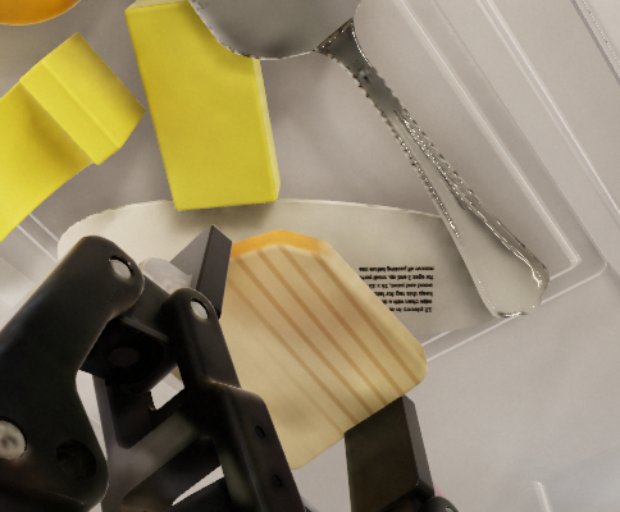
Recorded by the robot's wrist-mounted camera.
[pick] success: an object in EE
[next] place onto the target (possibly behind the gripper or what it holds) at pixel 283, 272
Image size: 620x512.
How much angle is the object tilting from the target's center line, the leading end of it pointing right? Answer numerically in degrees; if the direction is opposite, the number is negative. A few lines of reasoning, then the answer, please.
Leading end at (285, 342)
10 mm back along its center line: (282, 365)
If it were straight, that would be at (282, 365)
The difference has a component of 0.8 px right
At about 3.69 px/mm, that's 0.8 / 3.69 = 0.2 mm
Its back end leans asin(0.2 / 10) = 1° that way, so its leading end points left
=> -1

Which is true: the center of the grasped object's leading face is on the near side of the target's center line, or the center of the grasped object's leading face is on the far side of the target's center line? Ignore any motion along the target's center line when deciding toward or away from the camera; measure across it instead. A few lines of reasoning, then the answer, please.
Leading end at (285, 342), target at (283, 272)
Gap along the axis ≈ 40.1 mm
Pushed straight on, it lands at (296, 265)
Its miss has a component of 8.6 px to the near side
Scale that way ≈ 2.51 px/mm
Offset = 8.6 / 2.51 = 3.4 mm
=> near side

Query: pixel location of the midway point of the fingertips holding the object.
(292, 326)

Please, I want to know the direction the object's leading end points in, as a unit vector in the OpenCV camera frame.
[0.07, -0.53, 0.85]
